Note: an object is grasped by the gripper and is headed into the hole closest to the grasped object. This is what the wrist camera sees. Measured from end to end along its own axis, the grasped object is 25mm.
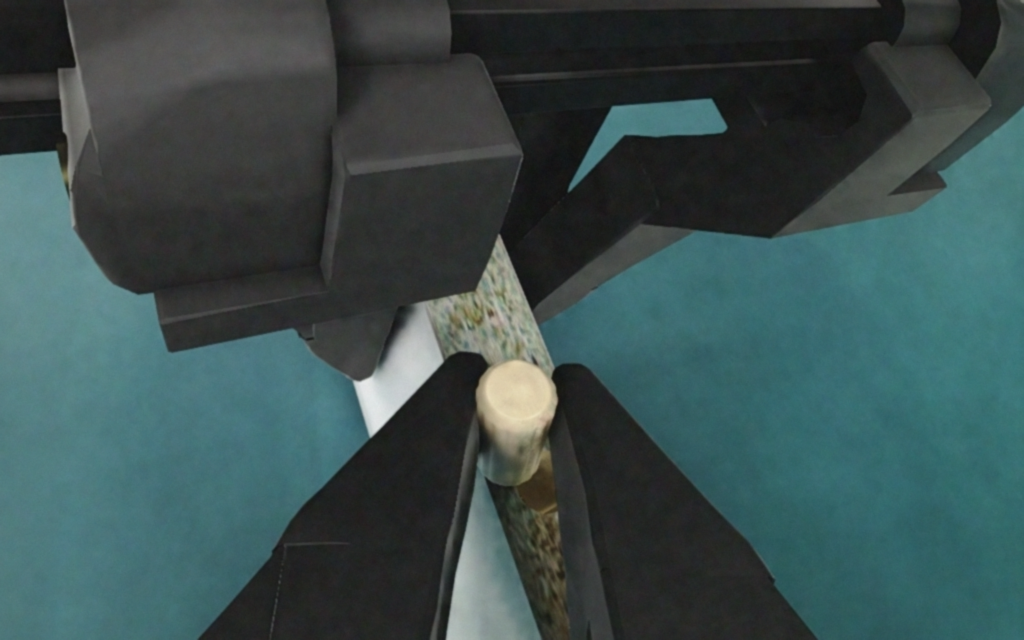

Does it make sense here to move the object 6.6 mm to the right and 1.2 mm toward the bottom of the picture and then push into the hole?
No. Swing the object's tail end 15° to the right, pivoting on its leading end. Then make that move, and guide it straight in.
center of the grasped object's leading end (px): (506, 459)
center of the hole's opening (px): (545, 481)
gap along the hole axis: 3.8 mm
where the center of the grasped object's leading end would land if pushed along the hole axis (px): (497, 467)
